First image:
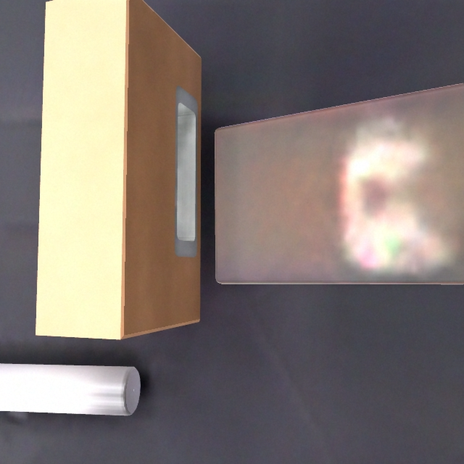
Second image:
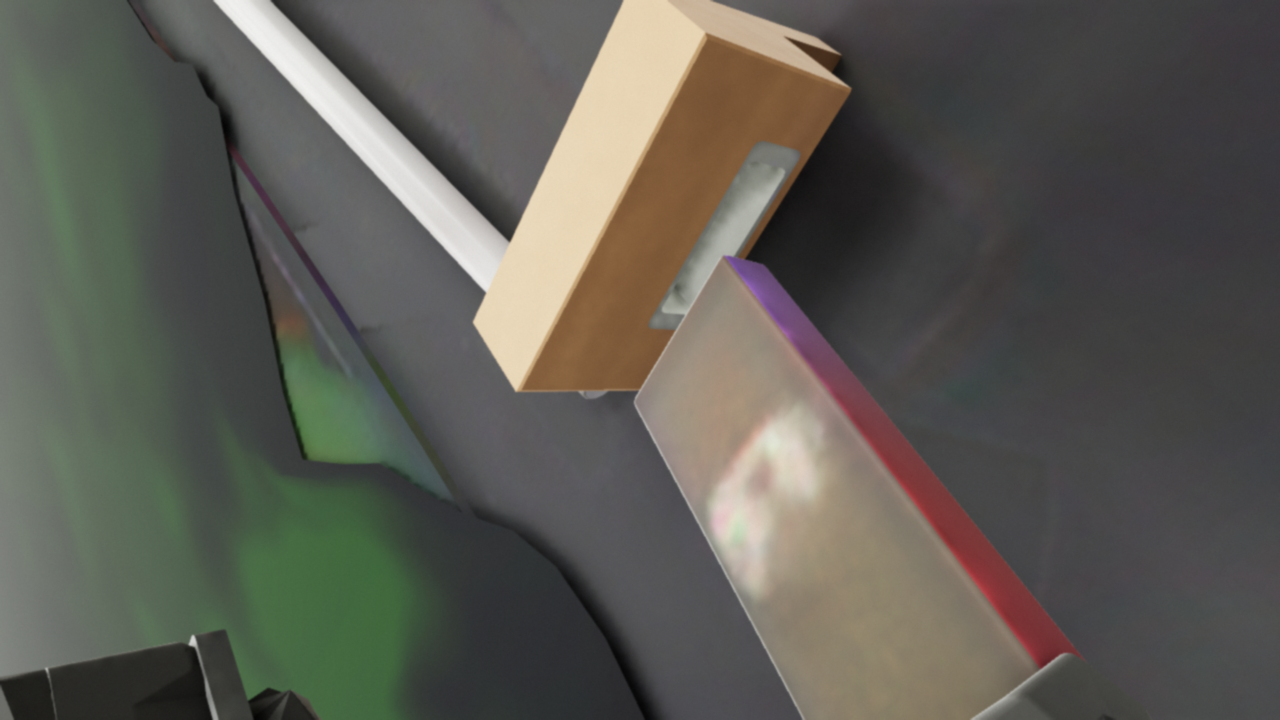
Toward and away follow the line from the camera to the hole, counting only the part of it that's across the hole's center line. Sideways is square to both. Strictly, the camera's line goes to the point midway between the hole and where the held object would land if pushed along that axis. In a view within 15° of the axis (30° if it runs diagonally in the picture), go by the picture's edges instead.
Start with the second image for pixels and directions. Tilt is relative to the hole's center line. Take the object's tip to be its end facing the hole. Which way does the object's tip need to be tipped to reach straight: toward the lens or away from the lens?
Toward the lens, by 9°.

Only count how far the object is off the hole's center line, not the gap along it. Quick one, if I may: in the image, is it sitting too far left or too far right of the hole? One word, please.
left

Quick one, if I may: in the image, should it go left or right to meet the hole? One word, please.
right

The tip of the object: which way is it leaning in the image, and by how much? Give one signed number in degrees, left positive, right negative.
-5°
